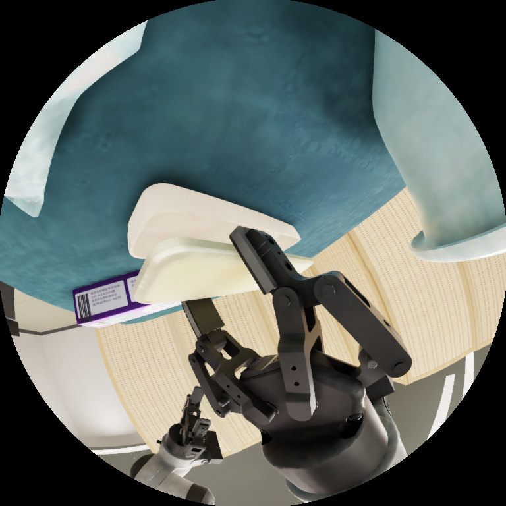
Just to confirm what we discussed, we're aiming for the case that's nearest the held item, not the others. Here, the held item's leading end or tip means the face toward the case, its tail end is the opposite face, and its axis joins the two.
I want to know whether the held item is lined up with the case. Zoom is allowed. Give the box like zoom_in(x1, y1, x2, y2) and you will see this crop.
zoom_in(20, 110, 330, 420)
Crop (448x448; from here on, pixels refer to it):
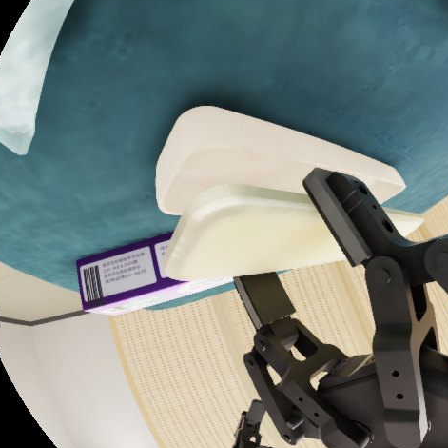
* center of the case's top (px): [327, 194]
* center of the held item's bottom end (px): [345, 233]
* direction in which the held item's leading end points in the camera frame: [-0.47, -0.79, 0.39]
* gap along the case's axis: 26.5 mm
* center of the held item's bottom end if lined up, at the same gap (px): [345, 233]
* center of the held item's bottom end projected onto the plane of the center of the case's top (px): [327, 194]
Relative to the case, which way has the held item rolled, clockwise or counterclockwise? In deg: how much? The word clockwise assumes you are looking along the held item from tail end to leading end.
clockwise, 2°
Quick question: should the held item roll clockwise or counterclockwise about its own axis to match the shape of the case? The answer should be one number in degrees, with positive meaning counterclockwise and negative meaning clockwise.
2
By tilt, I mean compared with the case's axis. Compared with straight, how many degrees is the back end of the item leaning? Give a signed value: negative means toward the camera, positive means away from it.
-7°
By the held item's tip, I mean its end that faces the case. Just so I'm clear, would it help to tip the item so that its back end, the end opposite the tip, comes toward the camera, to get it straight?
No
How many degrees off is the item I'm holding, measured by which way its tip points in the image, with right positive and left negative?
-5°
